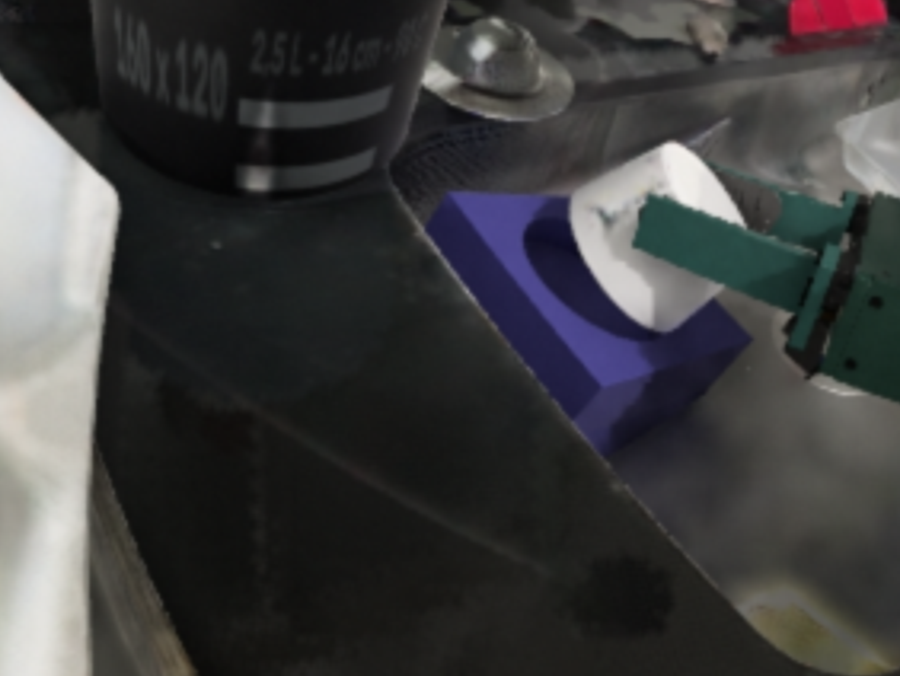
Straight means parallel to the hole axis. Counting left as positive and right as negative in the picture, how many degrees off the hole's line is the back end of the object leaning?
-16°
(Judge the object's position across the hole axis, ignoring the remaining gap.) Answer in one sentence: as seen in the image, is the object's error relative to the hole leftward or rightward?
Its error is rightward.
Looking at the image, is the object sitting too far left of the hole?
No
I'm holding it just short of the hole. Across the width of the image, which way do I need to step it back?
To the left.
